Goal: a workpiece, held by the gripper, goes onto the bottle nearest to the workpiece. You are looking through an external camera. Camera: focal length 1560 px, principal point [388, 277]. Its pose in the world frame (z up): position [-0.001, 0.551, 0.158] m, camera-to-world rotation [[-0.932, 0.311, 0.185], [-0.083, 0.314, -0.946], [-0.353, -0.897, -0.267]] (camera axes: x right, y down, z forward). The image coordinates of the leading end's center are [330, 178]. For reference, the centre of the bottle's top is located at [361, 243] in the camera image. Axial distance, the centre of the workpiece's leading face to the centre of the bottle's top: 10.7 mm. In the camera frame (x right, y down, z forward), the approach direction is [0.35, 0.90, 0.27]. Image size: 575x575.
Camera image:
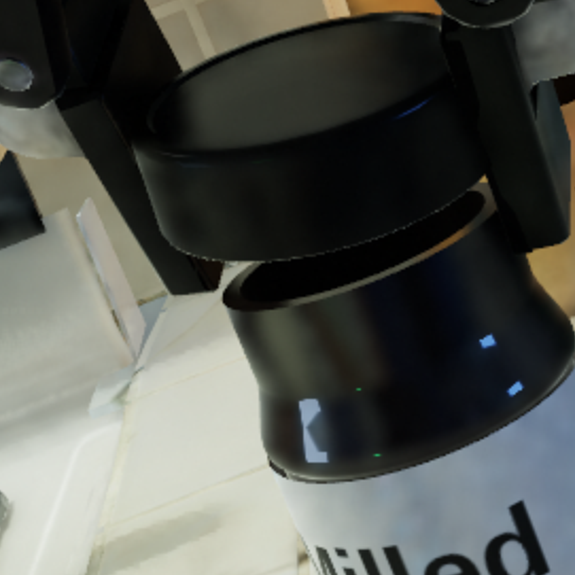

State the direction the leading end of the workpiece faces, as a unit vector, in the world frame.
[0.13, -0.16, -0.98]
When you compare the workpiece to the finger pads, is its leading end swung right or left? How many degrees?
0°
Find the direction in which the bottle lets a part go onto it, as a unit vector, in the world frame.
[0.00, 0.00, -1.00]
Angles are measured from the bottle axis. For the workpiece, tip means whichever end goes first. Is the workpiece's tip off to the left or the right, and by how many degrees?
The left, 5°
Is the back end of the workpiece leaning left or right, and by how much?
Right, 5°
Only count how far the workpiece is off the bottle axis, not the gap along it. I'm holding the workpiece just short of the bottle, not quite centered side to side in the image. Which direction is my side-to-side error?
Leftward.
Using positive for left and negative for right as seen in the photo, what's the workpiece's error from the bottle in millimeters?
+0.7 mm
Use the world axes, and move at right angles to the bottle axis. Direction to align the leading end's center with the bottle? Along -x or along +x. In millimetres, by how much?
0.4 mm +x
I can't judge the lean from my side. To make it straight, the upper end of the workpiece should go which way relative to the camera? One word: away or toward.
away
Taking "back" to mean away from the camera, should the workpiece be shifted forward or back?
back
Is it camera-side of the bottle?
Yes.
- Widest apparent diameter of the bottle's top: 303 px
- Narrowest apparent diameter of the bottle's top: 73 px
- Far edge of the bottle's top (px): [349, 212]
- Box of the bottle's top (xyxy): [220, 181, 503, 311]
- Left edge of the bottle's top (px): [220, 299]
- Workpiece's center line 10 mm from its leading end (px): [309, 105]
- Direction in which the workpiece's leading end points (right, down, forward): [0.24, 0.87, 0.44]
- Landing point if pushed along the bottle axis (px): [360, 254]
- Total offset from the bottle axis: 5.2 mm
